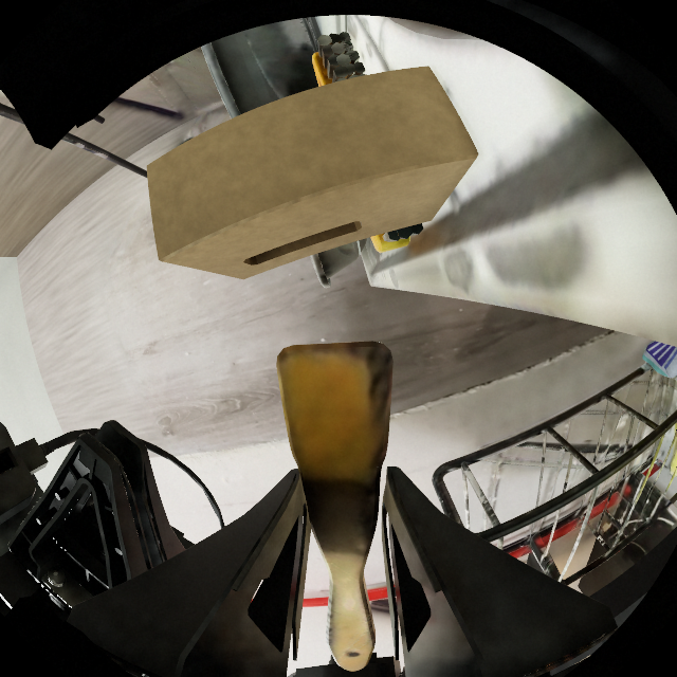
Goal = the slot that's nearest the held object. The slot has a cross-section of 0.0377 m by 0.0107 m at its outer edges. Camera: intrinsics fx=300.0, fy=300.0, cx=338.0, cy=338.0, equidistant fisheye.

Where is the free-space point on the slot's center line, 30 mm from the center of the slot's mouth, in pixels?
(330, 337)
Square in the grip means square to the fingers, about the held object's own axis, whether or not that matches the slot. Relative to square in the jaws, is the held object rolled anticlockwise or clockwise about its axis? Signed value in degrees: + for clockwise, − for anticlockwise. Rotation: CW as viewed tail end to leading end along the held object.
-4.9
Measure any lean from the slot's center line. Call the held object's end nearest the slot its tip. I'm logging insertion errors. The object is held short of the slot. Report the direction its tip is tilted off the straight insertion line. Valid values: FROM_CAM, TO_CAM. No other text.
FROM_CAM
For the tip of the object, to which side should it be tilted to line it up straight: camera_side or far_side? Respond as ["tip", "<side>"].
["tip", "camera_side"]
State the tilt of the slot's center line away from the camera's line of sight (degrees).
74.3
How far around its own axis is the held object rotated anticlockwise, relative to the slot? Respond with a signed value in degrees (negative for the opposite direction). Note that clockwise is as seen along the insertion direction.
+0.3
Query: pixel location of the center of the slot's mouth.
(302, 243)
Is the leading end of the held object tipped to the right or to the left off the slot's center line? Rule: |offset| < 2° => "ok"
Right
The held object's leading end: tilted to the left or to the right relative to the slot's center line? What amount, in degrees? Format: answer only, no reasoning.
13.3° right
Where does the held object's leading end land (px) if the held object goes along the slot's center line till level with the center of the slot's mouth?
(302, 243)
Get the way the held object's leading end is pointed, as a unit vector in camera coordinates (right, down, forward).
[-0.06, -1.00, -0.01]
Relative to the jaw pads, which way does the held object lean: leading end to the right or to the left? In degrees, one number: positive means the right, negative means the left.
-1.3
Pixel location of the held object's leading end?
(332, 342)
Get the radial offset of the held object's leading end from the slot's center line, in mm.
0
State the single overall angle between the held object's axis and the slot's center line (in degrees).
13.6
